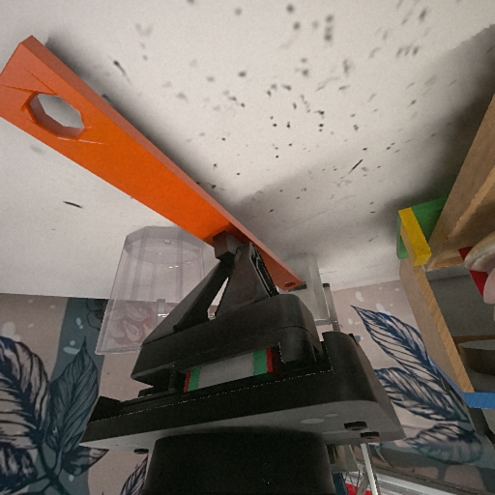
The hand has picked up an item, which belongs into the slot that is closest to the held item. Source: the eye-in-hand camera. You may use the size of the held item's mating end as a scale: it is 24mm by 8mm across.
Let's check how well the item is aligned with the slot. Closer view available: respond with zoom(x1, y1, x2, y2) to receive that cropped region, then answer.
zoom(220, 230, 320, 330)
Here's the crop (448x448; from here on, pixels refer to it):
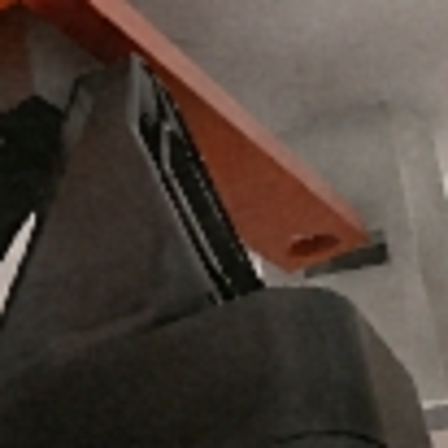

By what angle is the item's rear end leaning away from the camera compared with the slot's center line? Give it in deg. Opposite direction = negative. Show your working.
Leading end at (324, 244)
50 mm back along its center line: (250, 189)
If it were straight, that would be at (221, 219)
The difference has a component of 19.5 px nearer to the camera
At about 3.76 px/mm, that's 19.5 / 3.76 = 5.2 mm
Its rear end leans asin(5.2 / 50) = 6° that way, so its leading end points further from the camera
So: -6

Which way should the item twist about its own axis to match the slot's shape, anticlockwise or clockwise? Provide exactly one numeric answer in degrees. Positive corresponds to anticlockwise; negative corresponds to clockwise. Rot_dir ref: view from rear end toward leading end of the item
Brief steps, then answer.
Across its leading end, its midline runs from (283, 260) to (366, 227)
Matched to the slot, that would run from (281, 251) to (368, 236)
So it's rolled about 12° anticlockwise
So: -12

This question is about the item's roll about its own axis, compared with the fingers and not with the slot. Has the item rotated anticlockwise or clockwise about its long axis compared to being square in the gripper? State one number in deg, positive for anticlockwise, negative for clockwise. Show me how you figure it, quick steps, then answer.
Across its leading end, its midline runs from (283, 260) to (366, 227)
Square in the fingers, that would run from (283, 260) to (366, 228)
So it's rolled about 1° anticlockwise
So: 1

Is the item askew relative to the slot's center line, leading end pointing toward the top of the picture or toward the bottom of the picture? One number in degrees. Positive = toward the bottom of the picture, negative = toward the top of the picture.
9

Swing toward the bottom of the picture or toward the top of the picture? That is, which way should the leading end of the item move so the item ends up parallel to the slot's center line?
Up

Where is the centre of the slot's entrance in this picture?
(343, 254)

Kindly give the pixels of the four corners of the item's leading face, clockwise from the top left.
(279, 247), (361, 214), (371, 241), (288, 274)

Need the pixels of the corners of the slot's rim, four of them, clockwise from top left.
(300, 246), (383, 228), (390, 262), (305, 279)

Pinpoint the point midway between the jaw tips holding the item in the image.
(101, 110)

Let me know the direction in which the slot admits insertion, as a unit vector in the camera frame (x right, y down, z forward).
[0.63, 0.25, 0.74]

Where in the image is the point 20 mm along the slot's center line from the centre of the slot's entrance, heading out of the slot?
(308, 246)

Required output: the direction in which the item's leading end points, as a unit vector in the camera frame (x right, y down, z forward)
[0.50, 0.39, 0.77]

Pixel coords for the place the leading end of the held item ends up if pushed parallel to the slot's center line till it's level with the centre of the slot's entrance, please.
(341, 248)
